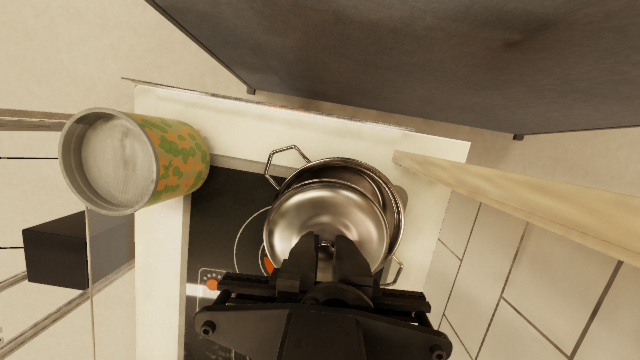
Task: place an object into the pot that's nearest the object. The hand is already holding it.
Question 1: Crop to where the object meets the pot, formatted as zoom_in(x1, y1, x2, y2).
zoom_in(240, 100, 480, 340)
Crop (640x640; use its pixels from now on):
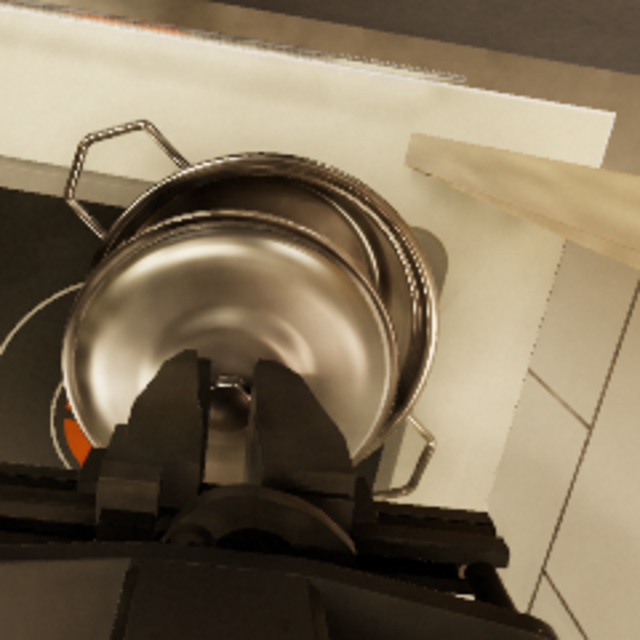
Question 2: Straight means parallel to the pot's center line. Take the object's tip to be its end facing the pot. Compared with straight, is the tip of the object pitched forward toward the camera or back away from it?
The tip is pitched forward toward the camera.
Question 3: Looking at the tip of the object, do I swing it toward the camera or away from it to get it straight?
Away
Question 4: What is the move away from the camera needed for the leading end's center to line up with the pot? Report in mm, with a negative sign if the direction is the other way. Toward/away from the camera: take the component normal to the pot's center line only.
-7.9
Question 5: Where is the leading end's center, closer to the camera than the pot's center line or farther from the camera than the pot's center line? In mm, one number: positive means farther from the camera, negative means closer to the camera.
7.9
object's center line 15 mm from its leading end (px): [227, 402]
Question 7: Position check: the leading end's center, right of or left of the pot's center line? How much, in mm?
left, 8.9 mm
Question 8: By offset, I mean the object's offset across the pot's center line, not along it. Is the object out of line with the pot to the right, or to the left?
left
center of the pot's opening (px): [258, 332]
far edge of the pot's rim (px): [267, 481]
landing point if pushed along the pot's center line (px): [228, 361]
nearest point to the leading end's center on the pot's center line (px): [259, 341]
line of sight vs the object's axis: 30°
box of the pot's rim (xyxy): [92, 167, 427, 481]
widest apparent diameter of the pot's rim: 336 px
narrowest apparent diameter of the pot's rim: 313 px
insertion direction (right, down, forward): [0.02, -0.20, 0.98]
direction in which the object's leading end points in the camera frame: [0.04, -0.26, 0.96]
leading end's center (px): [228, 370]
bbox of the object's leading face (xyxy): [62, 208, 398, 510]
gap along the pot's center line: 5.8 mm
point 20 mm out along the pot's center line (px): [262, 365]
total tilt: 4°
